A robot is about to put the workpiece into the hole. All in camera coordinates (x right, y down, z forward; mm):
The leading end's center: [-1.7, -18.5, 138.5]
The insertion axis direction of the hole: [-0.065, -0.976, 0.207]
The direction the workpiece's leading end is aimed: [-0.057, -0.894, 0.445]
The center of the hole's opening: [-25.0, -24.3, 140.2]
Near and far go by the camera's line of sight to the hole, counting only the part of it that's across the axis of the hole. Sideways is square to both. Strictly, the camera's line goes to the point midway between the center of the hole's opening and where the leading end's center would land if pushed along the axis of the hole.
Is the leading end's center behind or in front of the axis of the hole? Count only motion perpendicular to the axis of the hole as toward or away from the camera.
In front
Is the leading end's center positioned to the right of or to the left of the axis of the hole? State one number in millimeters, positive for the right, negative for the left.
+22.8
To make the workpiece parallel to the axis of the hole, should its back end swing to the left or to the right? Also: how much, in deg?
1.5 degrees right
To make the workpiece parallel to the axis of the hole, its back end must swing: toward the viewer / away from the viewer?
Away
